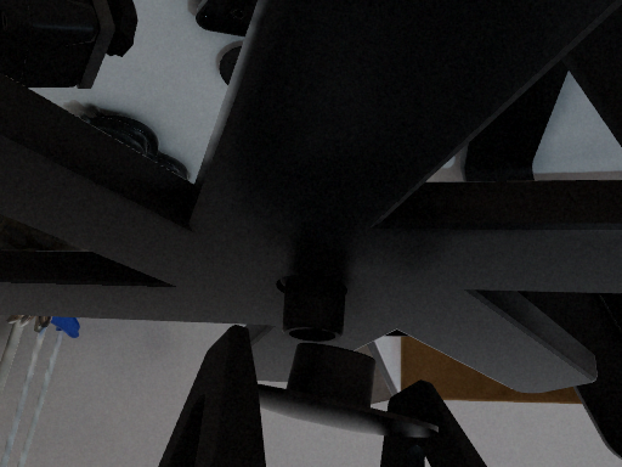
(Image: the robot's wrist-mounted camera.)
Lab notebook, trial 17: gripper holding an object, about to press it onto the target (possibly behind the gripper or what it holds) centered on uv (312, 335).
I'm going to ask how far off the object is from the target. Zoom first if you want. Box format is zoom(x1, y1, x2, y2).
zoom(230, 257, 440, 467)
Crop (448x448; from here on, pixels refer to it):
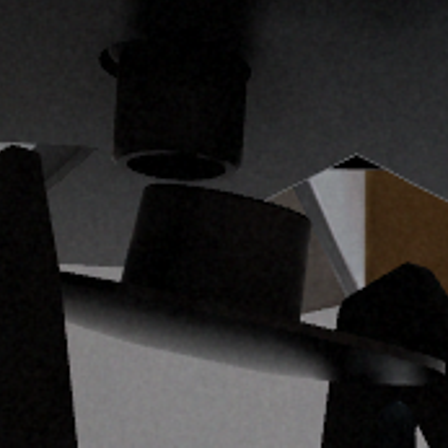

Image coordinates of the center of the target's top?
(176,167)

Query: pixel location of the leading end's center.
(228,204)

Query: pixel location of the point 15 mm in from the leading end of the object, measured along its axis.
(201,343)

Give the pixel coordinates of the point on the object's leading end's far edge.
(226,215)

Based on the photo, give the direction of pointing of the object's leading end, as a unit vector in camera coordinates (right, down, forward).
[0.21, -0.92, 0.32]

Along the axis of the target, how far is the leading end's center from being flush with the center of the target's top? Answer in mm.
4 mm

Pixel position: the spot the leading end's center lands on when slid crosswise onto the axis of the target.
(173,205)

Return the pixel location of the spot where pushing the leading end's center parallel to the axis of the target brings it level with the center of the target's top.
(230,165)

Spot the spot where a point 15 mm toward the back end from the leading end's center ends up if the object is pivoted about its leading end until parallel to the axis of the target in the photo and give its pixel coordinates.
(220,345)

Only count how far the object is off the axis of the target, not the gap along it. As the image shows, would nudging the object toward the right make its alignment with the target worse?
Yes

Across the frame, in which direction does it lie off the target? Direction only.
right

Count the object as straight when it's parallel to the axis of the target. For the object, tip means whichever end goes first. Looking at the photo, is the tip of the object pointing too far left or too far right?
It's pointing too far right.

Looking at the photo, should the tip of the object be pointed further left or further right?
It should be pointed further left.

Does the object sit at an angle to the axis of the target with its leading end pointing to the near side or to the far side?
Near side

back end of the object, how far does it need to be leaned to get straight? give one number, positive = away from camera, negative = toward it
-6°

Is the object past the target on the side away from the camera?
No

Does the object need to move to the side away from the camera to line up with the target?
Yes
